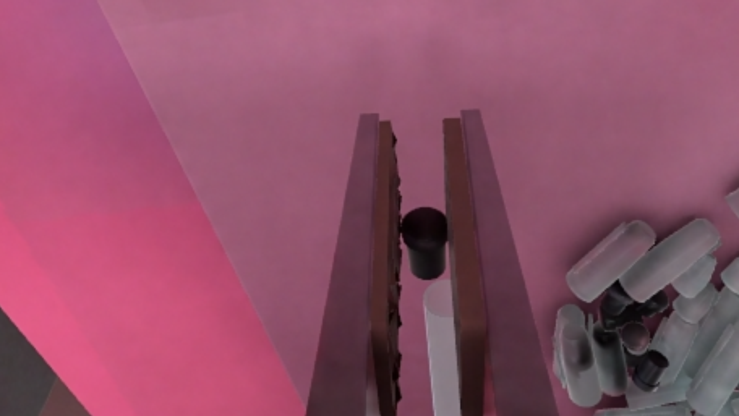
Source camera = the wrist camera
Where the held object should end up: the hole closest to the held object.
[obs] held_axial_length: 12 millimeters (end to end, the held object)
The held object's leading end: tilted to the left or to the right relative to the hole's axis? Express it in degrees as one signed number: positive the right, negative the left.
0
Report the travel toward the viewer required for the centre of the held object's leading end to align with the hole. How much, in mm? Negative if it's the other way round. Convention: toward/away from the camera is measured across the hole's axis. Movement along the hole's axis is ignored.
0.2
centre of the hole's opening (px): [447, 298]
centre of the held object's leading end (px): [427, 264]
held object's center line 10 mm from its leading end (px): [424, 228]
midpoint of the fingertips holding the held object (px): [422, 163]
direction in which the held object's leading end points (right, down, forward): [0.09, 0.81, 0.57]
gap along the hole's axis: 9.1 mm
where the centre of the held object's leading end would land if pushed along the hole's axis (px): [430, 298]
